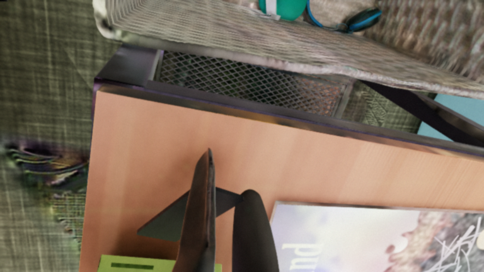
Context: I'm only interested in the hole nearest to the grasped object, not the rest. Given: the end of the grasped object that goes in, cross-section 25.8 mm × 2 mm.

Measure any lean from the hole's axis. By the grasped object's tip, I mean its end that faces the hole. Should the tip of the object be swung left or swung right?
It should be swung right.
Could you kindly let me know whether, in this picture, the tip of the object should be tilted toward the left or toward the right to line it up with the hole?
The tip should be tilted toward the right.
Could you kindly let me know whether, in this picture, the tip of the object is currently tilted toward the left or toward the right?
The tip is tilted toward the left.
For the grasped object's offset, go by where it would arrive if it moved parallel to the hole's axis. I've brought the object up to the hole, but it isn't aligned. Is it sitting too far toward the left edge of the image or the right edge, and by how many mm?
The right edge, 6.8 mm
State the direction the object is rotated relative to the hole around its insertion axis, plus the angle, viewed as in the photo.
counterclockwise, 2°
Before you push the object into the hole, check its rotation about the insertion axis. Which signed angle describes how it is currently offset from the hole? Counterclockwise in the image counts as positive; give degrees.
+2°
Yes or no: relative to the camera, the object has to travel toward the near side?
Yes
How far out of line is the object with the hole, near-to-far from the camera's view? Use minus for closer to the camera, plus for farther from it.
+8.0 mm
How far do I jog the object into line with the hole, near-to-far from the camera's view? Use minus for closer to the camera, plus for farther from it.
-8.0 mm
